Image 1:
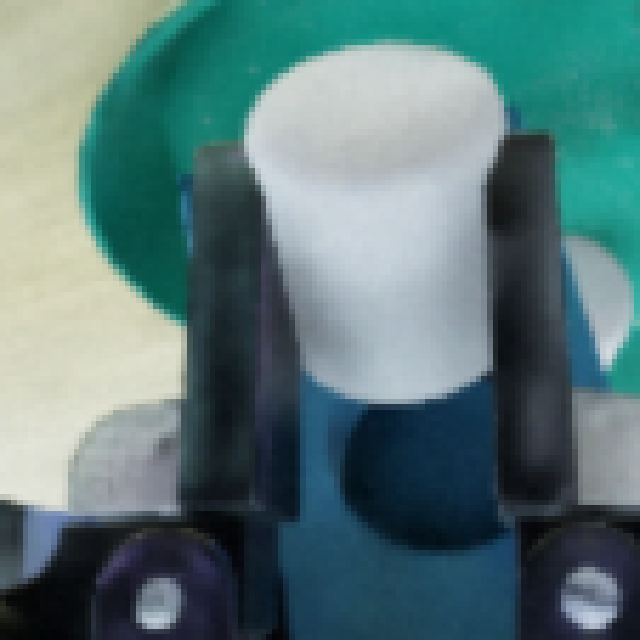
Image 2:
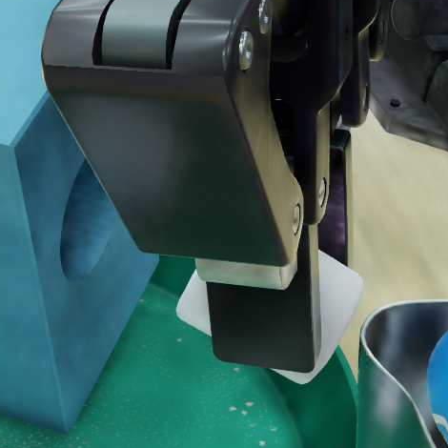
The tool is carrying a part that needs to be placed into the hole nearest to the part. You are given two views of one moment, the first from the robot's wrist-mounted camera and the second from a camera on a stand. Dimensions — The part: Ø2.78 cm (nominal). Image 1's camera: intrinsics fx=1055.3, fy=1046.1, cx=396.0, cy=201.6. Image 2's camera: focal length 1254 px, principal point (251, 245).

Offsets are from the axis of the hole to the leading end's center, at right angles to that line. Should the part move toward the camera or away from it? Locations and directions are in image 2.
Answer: toward

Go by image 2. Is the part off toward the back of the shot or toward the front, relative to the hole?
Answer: Toward the back

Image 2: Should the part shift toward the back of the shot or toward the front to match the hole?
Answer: Toward the front

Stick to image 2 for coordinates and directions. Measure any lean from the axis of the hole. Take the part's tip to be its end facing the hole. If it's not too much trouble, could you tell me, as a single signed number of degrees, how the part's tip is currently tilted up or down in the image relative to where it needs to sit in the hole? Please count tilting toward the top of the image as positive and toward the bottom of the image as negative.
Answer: +14.8°

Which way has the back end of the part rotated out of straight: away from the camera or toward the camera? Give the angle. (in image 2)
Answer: Away from the camera, 16.0°

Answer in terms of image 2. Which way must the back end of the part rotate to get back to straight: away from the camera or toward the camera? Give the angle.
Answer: Toward the camera, 16.0°

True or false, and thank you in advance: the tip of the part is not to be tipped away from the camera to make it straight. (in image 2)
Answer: False

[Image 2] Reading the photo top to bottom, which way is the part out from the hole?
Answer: Toward the bottom

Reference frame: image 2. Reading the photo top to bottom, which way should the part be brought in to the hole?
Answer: Toward the top

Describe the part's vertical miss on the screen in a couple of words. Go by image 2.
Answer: Too far down
